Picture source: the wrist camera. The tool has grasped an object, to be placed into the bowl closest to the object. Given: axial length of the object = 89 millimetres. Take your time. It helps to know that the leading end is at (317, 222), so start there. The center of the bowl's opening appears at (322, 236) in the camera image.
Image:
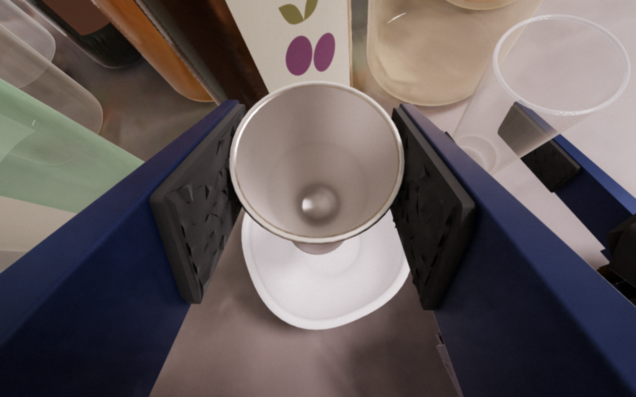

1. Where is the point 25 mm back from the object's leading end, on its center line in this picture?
(318, 213)

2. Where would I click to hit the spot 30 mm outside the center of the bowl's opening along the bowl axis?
(316, 227)

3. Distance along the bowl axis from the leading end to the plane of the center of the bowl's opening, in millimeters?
Can't tell exactly when looking along the axis: probably 18 to 36 mm. A look from the side would settle it.

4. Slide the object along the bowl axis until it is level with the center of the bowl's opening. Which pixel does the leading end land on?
(322, 229)

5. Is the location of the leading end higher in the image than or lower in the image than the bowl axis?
higher

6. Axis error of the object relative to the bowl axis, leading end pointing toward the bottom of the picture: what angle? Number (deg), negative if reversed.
-1

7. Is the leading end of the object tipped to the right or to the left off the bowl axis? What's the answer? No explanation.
left

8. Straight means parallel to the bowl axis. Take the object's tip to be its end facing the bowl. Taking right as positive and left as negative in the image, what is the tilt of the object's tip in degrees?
-8°

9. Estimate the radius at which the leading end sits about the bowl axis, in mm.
4.3
